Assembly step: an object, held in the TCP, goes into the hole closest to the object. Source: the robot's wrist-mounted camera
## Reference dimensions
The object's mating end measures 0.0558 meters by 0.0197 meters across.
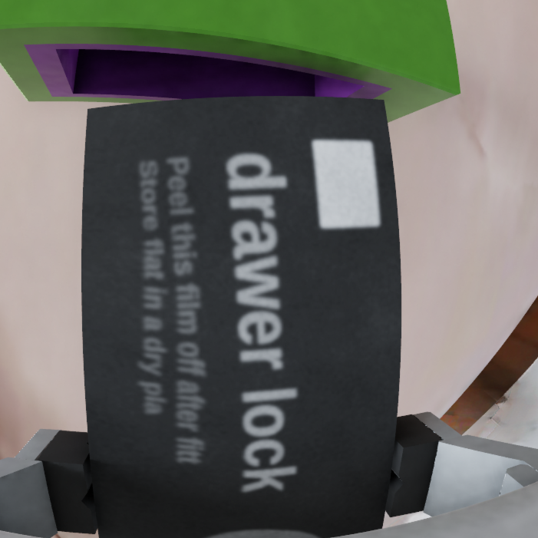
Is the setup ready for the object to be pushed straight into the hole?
No. Swing the object's tail end 5 degrees left, pivoting on its leading end. Twist it 10 degrees clockwise, as seen from its tail end. Move the object 5.9 mm left and 4.7 mm away from the camera. Then guide it straight in.
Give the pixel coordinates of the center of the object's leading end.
[236, 110]
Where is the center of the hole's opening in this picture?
[208, 82]
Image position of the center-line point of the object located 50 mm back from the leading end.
[244, 364]
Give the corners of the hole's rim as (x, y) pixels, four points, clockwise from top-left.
[55, 49], [364, 86], [315, 116], [73, 93]
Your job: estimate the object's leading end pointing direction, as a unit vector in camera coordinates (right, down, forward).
[-0.03, -1.00, -0.07]
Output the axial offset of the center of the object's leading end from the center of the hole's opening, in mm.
7.9 mm
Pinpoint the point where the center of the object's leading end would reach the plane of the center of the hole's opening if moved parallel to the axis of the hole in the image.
[237, 74]
